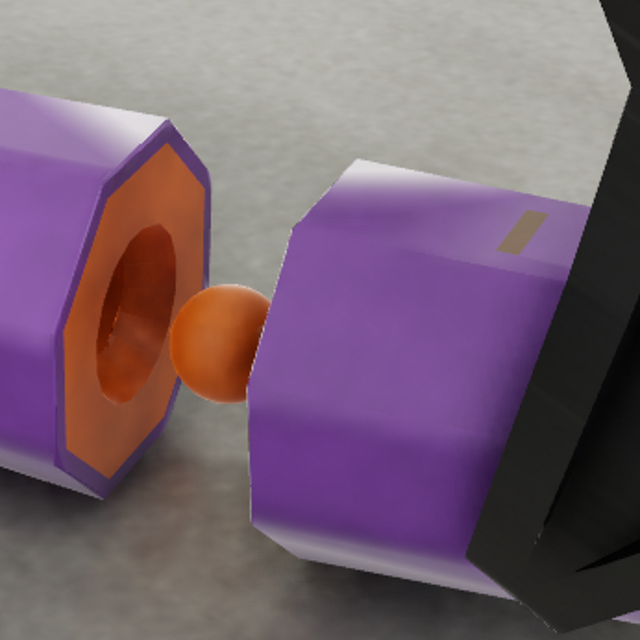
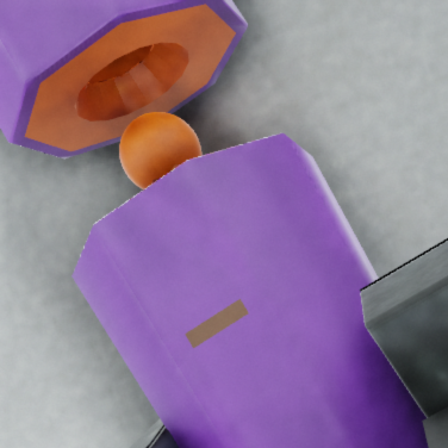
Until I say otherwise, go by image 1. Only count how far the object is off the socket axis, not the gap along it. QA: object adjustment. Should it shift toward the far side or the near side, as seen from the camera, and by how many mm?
Far side, 1.5 mm
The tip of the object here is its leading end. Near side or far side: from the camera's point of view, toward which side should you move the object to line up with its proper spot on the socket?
Far side
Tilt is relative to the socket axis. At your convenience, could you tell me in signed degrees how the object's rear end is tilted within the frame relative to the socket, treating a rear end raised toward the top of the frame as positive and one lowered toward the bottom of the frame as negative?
+3°
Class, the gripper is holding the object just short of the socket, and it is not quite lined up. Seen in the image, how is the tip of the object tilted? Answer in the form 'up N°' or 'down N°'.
down 3°
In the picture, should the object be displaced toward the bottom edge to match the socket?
No
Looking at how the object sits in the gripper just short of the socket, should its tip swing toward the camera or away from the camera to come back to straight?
Its tip should swing 3° toward the camera.
